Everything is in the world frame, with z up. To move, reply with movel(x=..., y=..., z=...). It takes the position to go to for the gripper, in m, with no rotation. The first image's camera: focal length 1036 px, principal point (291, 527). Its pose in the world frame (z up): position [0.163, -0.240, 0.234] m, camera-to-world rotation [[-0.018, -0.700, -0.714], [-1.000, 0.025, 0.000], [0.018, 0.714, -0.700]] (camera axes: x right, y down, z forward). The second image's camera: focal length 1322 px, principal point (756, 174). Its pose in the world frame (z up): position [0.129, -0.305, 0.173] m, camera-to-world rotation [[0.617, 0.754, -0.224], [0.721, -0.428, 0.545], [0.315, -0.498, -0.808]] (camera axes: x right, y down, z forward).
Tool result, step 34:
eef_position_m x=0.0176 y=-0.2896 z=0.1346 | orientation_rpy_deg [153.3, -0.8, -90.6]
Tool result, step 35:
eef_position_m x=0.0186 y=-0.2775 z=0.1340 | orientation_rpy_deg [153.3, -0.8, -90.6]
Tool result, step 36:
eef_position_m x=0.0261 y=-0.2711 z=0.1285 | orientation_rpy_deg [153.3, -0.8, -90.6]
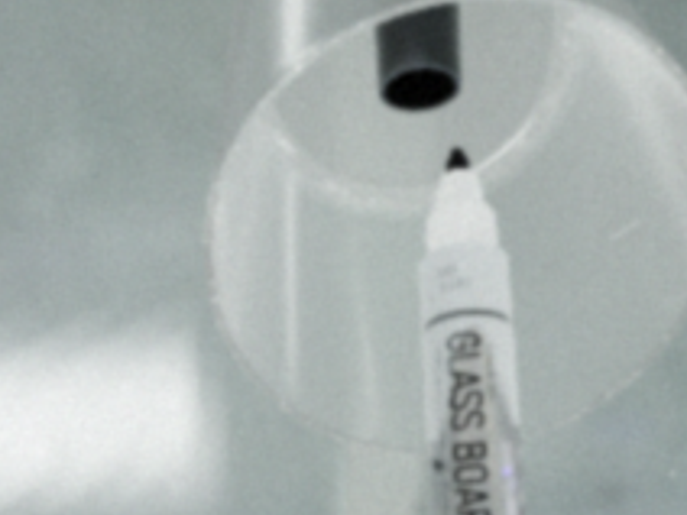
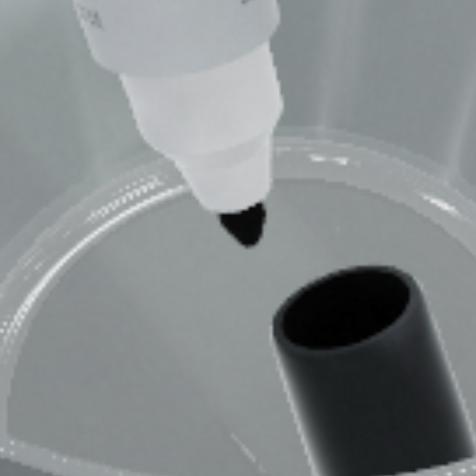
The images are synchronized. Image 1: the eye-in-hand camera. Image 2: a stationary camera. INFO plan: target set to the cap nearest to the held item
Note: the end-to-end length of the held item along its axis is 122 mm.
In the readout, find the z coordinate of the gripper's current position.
0.1285
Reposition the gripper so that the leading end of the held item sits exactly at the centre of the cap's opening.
movel(x=0.0337, y=-0.2646, z=0.1200)
